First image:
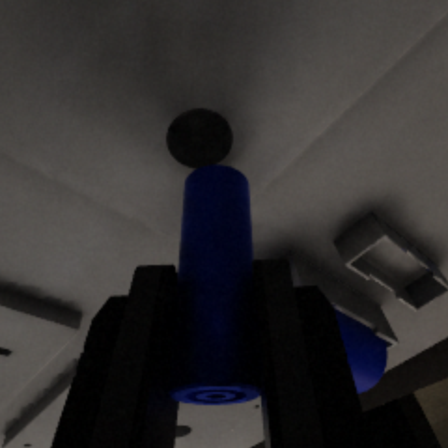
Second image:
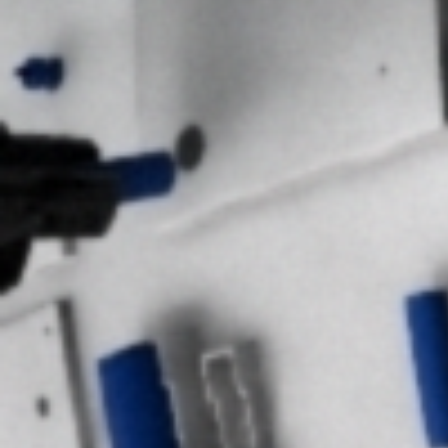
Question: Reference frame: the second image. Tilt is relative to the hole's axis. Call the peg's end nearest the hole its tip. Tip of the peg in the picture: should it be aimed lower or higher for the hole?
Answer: lower
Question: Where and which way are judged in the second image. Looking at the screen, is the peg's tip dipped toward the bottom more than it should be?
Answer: No
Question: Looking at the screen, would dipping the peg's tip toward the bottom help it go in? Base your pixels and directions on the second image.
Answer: Yes
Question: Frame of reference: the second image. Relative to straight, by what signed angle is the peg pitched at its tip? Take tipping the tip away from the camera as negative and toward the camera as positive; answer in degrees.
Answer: +12.7°
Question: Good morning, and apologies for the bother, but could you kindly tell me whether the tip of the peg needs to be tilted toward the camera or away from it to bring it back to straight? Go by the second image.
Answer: Away
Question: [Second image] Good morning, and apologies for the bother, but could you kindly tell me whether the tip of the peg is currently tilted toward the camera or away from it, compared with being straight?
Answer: Toward
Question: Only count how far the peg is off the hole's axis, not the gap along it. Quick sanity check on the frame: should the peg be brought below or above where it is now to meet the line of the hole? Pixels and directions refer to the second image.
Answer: Above
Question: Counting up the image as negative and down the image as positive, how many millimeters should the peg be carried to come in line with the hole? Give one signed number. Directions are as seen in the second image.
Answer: -8.6 mm
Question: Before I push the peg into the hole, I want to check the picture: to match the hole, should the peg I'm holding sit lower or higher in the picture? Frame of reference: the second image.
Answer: higher
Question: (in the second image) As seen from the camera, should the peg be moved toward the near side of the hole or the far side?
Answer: near
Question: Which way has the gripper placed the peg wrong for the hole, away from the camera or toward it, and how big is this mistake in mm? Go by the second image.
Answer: Away from the camera, 1.7 mm.
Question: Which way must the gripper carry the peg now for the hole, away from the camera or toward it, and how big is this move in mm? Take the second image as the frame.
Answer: Toward the camera, 1.7 mm.
